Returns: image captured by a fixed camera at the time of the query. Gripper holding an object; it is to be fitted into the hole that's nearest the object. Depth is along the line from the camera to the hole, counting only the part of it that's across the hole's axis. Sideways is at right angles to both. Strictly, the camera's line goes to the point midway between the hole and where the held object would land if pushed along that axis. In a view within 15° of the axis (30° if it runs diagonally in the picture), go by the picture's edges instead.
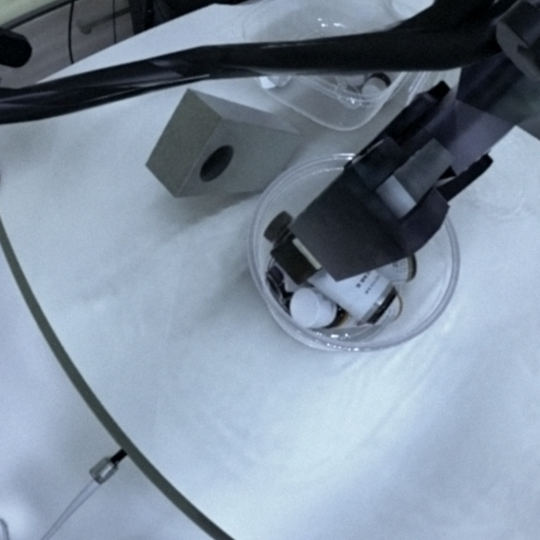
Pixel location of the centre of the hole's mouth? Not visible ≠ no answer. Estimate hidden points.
[217, 163]
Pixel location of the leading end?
[275, 224]
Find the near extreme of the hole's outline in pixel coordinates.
[208, 156]
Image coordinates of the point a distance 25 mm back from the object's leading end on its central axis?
[312, 254]
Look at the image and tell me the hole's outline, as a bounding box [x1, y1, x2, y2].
[199, 144, 233, 182]
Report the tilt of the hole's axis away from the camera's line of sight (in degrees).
63°
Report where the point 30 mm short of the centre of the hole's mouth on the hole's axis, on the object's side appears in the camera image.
[256, 198]
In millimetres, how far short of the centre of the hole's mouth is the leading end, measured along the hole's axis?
45 mm
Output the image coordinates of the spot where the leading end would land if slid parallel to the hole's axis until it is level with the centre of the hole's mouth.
[215, 172]
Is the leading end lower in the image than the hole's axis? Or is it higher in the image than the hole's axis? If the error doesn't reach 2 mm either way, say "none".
lower
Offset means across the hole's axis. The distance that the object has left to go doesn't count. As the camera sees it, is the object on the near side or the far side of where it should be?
the far side
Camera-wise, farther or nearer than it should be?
Farther
